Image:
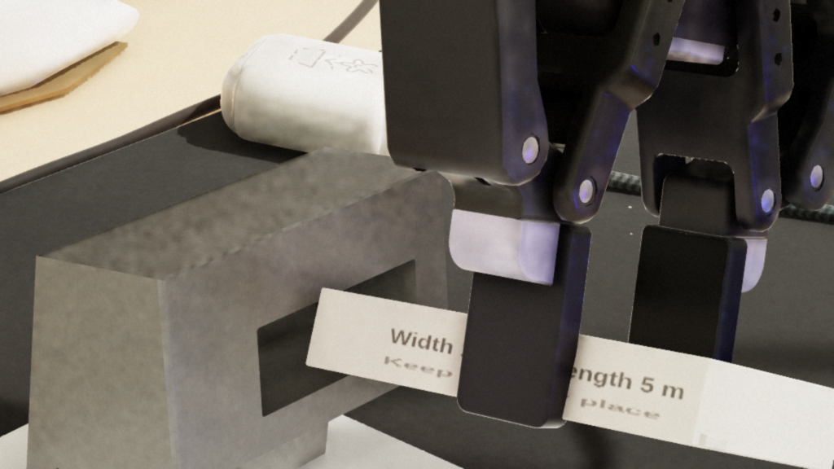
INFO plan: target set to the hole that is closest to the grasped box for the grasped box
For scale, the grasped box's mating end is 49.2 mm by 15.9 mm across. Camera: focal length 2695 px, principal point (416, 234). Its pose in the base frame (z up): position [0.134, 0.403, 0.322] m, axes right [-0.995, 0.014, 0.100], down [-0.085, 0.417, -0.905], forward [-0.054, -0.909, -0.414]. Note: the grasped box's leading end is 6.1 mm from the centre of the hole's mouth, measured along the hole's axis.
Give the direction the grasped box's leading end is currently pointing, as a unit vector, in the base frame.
[0.73, -0.64, -0.23]
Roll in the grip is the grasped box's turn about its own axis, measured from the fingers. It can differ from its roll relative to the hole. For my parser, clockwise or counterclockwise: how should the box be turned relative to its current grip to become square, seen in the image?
counterclockwise
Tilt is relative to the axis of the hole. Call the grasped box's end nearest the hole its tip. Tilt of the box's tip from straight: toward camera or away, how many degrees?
Away, 4°
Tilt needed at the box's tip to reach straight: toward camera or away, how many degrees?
Toward, 4°
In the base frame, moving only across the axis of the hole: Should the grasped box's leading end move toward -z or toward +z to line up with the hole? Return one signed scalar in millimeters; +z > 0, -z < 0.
3.1
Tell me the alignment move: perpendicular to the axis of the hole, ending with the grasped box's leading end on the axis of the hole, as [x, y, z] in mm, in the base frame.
[5.5, 6.0, 3.1]
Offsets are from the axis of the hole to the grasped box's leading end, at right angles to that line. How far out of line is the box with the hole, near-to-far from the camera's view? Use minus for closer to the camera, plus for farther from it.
+8.7 mm
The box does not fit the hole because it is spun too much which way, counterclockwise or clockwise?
clockwise
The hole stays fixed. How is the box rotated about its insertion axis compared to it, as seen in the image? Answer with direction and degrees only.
clockwise 24 degrees
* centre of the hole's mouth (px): (341, 335)
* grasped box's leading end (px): (389, 342)
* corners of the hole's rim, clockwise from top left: (256, 329), (414, 258), (419, 341), (262, 417)
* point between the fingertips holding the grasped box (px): (594, 428)
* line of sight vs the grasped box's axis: 50 degrees
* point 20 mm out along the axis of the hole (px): (419, 351)
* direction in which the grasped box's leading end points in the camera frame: [-0.76, -0.12, 0.64]
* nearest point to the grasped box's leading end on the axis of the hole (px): (364, 340)
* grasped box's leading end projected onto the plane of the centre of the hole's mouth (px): (366, 337)
